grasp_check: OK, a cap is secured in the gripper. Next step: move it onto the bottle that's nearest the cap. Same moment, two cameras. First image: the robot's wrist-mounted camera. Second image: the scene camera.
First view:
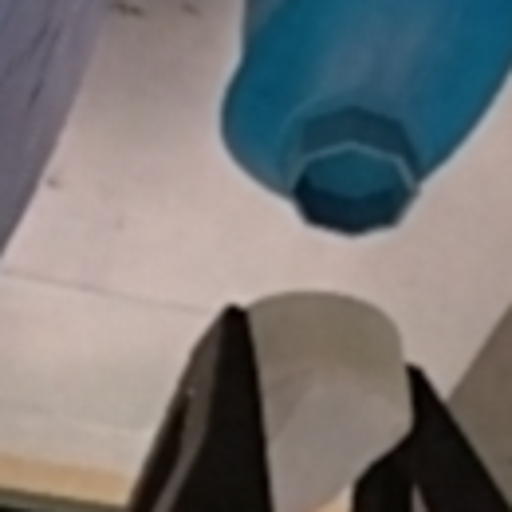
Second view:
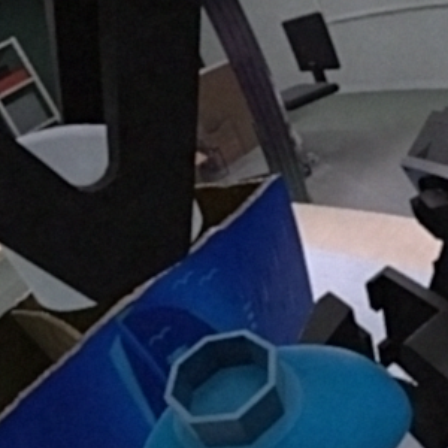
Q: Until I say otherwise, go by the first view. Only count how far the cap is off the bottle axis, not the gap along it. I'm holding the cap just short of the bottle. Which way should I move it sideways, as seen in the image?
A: Right.

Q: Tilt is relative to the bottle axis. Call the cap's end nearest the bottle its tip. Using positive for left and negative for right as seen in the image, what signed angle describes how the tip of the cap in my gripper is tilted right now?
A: 3°

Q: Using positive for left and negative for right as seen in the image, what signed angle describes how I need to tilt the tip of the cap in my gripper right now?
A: -3°

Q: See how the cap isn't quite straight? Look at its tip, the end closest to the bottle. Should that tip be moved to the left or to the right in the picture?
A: Right

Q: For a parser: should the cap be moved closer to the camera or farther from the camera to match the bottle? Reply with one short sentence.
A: It should be moved closer to the camera.
